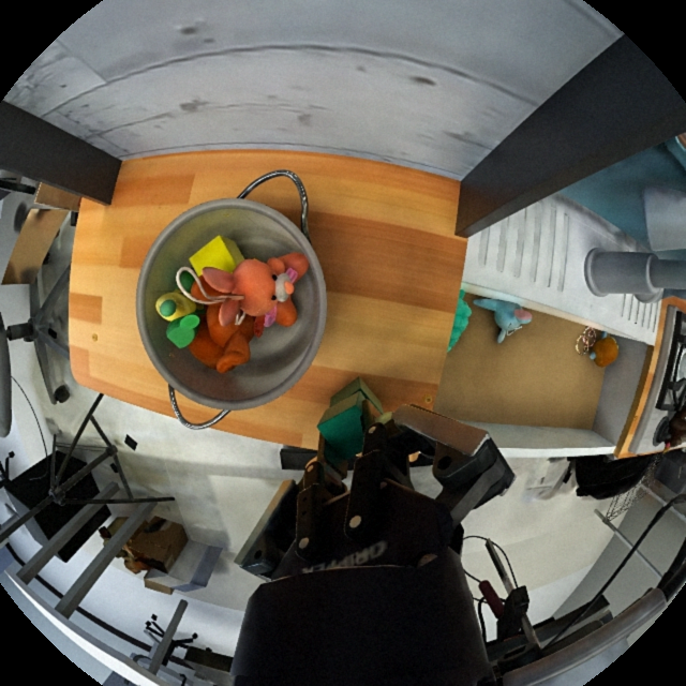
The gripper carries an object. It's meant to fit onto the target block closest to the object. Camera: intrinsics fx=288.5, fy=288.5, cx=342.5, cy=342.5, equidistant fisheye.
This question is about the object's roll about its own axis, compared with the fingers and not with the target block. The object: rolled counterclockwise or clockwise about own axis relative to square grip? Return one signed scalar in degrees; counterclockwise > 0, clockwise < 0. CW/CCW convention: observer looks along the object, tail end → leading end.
-6
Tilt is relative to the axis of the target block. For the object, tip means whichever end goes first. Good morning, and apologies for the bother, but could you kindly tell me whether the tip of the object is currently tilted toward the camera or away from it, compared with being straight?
Away
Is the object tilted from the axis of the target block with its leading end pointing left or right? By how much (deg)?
7° right
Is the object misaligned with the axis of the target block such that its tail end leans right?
no
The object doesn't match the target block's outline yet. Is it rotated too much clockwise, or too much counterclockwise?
It's rotated too much clockwise.
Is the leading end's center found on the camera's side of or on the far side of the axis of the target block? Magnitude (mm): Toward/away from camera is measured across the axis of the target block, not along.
0.3 mm to the camera's side
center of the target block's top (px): (357, 414)
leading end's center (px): (353, 417)
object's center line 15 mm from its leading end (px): (351, 425)
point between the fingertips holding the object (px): (353, 423)
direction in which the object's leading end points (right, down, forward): [0.14, -0.14, 0.98]
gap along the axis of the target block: 3.9 mm
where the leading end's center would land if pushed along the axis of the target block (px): (353, 414)
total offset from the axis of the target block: 2.5 mm
